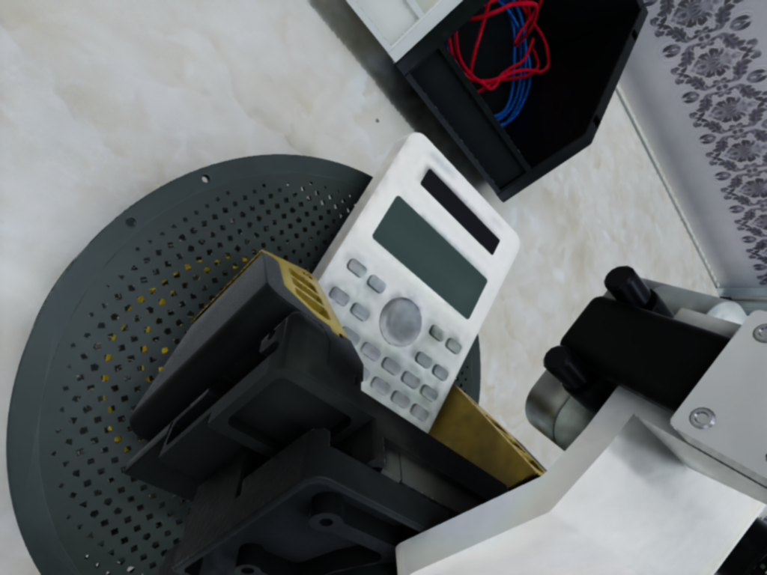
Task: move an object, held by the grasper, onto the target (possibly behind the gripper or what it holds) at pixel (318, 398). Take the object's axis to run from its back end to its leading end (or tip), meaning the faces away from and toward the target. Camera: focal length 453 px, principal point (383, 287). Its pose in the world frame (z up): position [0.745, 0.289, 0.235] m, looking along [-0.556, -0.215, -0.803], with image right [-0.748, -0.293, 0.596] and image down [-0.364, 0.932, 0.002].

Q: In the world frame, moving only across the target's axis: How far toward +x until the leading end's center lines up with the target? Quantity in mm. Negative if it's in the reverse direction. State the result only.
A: 9.5
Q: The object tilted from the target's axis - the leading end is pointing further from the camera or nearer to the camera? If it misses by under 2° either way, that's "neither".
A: Further
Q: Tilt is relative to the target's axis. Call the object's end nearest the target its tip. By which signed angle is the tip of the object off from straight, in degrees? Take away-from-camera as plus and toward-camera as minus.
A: +5.2°
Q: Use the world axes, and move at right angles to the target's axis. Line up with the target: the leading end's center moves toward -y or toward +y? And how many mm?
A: +y, 30.8 mm
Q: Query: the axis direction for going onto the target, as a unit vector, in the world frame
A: [0.00, 0.00, -1.00]
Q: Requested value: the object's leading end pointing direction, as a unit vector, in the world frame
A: [-0.09, -0.01, -1.00]
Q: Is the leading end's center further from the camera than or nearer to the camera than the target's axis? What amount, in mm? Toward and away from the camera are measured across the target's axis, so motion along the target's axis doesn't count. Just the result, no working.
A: Further, 11.0 mm
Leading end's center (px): (375, 337)
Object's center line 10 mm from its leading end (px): (388, 338)
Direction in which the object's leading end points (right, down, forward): [-0.52, 0.02, 0.85]
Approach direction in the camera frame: [-0.60, 0.00, 0.80]
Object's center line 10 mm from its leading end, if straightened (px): (390, 339)
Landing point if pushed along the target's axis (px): (359, 334)
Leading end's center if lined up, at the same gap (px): (333, 404)
